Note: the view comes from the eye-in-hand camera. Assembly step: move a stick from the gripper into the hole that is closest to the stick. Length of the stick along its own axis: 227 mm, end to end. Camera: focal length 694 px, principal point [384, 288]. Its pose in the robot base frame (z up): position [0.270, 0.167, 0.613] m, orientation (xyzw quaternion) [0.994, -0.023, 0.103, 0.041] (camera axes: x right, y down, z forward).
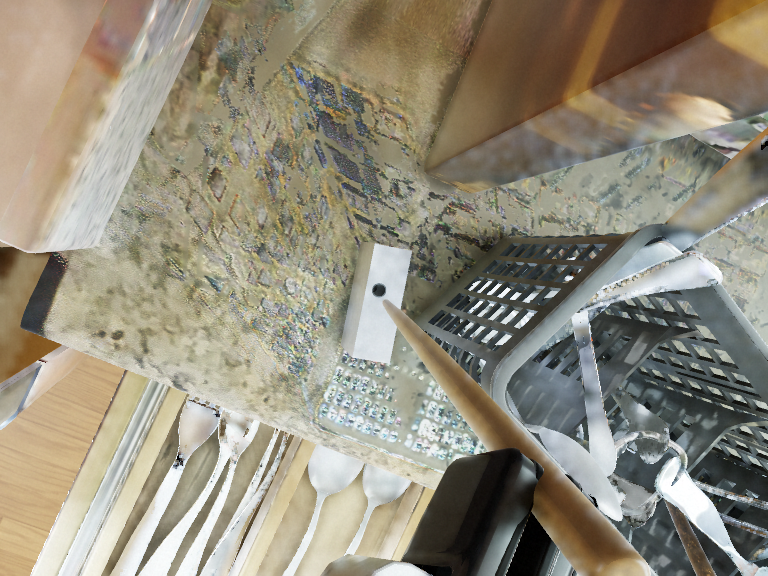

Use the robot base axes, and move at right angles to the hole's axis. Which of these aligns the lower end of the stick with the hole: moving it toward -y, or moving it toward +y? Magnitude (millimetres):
3.0 mm +y

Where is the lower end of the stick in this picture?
[385, 302]

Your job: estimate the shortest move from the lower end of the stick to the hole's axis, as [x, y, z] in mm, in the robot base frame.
[2.8, 3.0, 0.0]

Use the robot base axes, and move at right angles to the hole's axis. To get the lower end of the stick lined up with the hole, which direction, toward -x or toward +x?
+x

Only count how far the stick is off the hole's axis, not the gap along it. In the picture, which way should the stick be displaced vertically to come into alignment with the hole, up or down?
Up

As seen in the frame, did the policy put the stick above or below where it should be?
Below

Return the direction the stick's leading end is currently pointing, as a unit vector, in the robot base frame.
[0.08, 0.06, -1.00]

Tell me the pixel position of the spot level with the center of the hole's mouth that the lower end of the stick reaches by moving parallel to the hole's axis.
[373, 296]

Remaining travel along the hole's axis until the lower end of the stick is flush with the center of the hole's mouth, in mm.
Can't tell exactly from nearly end-on: about 13 to 48 mm. A look from the side would settle it.

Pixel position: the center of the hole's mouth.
[379, 290]

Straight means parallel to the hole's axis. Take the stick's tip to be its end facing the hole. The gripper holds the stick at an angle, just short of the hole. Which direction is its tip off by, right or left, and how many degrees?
Right, 4 degrees

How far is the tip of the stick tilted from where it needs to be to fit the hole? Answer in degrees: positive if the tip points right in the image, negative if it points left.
+4°

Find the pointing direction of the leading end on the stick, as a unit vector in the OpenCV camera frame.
[-0.13, -0.14, 0.98]

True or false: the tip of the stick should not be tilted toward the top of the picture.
True

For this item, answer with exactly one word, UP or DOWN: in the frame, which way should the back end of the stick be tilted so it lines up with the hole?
UP
